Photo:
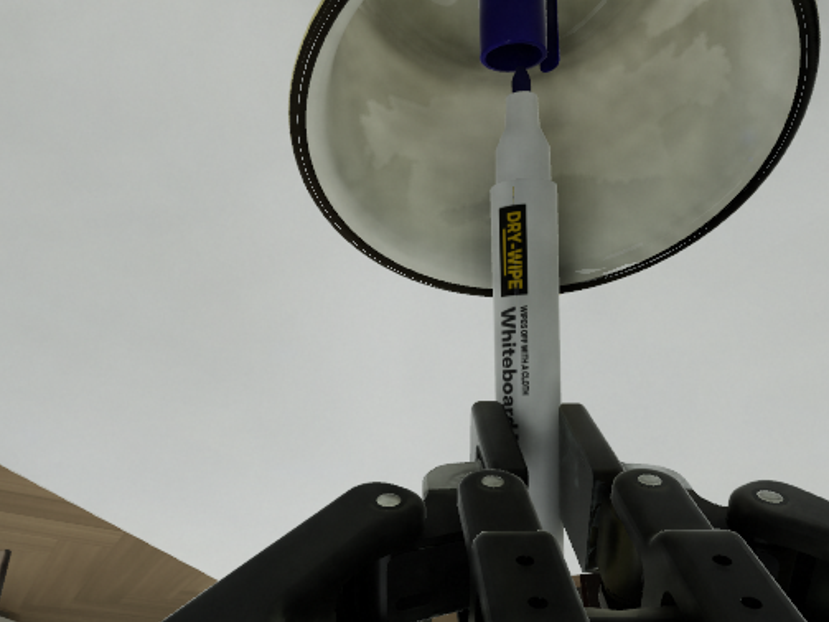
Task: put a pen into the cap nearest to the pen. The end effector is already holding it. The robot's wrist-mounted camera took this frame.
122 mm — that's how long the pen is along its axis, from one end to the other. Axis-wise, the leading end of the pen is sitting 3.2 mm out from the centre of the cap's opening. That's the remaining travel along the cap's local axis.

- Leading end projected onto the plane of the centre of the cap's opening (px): (520, 52)
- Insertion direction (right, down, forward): [-0.02, -1.00, 0.03]

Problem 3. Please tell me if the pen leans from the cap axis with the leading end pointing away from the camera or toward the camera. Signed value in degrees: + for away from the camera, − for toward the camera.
0
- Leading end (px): (520, 65)
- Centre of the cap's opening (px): (513, 57)

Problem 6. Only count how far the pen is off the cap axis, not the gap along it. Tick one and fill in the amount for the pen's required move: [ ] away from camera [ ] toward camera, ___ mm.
Away from camera, 2.3 mm

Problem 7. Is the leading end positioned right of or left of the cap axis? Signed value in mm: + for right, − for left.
1.6
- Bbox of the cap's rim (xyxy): [485, 43, 542, 70]
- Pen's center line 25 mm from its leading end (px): (523, 173)
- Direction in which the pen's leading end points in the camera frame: [-0.02, -1.00, 0.03]
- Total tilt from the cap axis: 0°
